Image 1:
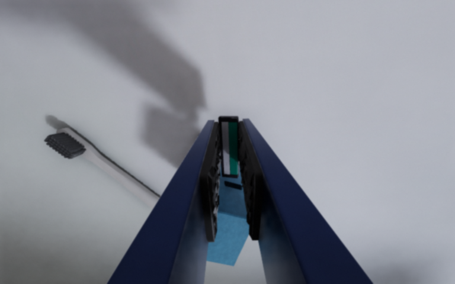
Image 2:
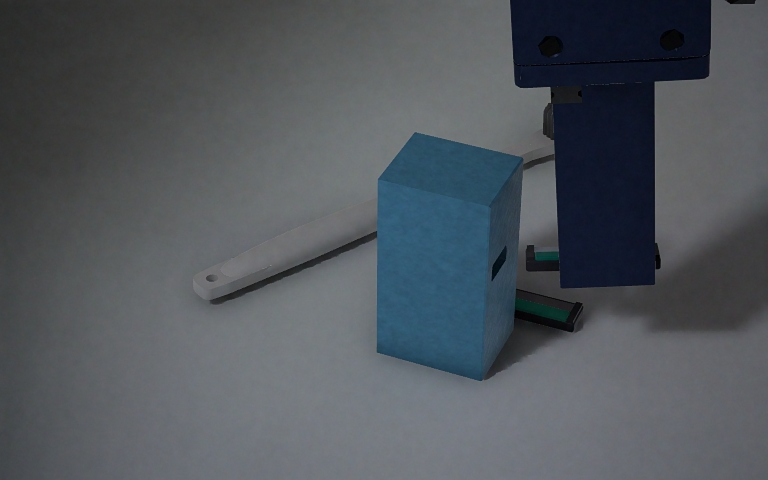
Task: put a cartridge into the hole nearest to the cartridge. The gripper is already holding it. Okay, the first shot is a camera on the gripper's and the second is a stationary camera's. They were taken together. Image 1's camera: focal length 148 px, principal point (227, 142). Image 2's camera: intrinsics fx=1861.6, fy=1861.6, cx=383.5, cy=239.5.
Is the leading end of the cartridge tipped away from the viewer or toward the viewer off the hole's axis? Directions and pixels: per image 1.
Away
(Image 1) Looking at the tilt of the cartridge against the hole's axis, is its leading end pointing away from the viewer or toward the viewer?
Away
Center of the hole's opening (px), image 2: (499, 262)
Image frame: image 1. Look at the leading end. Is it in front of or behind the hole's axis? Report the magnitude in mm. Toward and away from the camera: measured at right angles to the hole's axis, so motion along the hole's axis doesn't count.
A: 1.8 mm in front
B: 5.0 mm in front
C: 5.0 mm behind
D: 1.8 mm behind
A
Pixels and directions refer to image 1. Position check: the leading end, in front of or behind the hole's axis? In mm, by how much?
1.8 mm in front
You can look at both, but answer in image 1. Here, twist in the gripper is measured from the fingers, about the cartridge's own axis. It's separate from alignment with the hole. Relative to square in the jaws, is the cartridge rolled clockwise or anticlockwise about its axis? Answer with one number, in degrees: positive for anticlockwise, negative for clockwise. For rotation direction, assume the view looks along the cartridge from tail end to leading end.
-14
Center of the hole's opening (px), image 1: (233, 185)
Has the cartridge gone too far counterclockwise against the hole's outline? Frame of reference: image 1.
No
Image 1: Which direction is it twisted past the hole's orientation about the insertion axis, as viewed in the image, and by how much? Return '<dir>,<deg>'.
clockwise,15
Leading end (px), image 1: (230, 175)
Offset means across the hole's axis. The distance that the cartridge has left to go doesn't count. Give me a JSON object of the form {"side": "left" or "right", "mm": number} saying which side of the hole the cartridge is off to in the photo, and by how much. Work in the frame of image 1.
{"side": "left", "mm": 3.9}
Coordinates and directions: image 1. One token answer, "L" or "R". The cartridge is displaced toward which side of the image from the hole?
L
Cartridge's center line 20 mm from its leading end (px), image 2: (595, 257)
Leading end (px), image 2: (525, 258)
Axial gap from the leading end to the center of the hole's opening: 6.5 mm
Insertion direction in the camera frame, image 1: [-0.31, 0.91, 0.28]
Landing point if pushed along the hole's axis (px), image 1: (227, 184)
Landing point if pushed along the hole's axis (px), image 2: (504, 253)
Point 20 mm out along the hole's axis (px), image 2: (565, 279)
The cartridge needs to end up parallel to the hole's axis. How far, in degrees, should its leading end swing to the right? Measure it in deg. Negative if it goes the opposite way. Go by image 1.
-19
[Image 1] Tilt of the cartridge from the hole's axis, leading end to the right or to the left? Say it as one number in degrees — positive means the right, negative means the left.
19
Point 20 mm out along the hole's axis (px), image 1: (243, 158)
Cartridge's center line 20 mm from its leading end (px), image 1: (229, 147)
